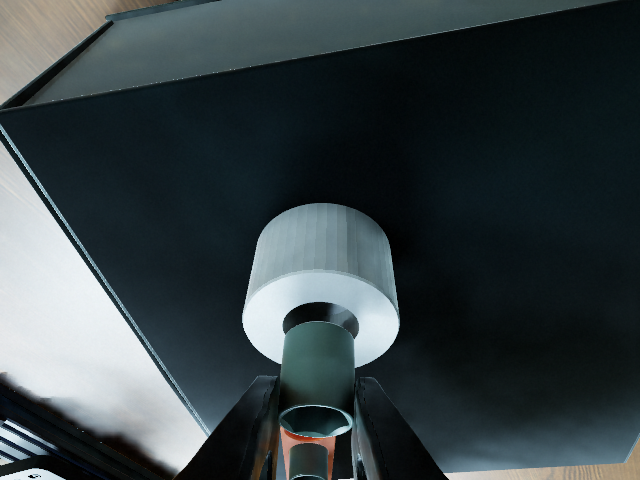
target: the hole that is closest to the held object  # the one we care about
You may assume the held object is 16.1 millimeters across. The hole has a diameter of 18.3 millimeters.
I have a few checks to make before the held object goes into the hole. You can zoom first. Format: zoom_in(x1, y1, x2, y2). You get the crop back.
zoom_in(220, 260, 440, 480)
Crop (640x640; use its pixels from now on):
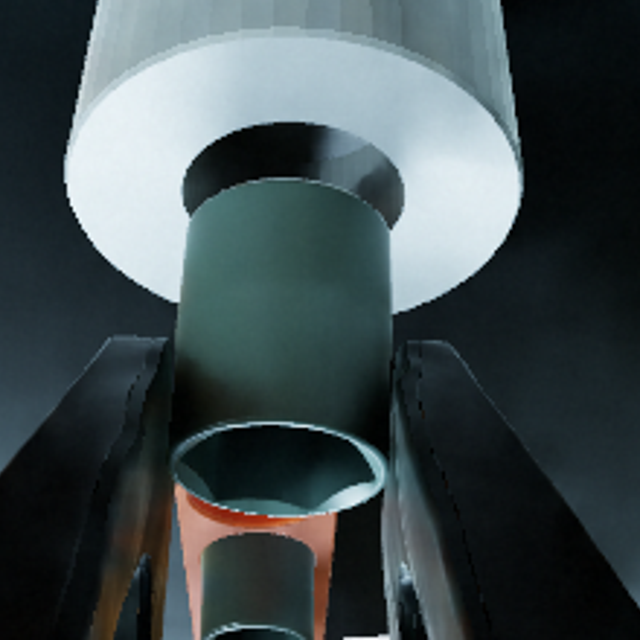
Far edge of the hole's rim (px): [290, 265]
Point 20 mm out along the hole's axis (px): [285, 423]
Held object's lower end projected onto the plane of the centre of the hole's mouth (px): [290, 191]
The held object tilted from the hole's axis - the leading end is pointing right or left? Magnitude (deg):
0°
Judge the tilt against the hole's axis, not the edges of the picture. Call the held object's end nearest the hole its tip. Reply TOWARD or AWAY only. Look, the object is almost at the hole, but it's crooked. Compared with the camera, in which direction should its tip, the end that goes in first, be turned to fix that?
AWAY
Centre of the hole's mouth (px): [293, 197]
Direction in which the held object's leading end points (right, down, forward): [0.04, -0.71, 0.71]
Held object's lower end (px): [288, 233]
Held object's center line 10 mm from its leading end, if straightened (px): [284, 344]
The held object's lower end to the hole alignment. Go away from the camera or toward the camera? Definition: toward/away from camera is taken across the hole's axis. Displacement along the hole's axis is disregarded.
Away
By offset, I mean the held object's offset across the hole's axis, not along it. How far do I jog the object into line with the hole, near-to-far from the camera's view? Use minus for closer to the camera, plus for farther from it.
+0.8 mm
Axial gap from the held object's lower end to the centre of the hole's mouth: 4.2 mm
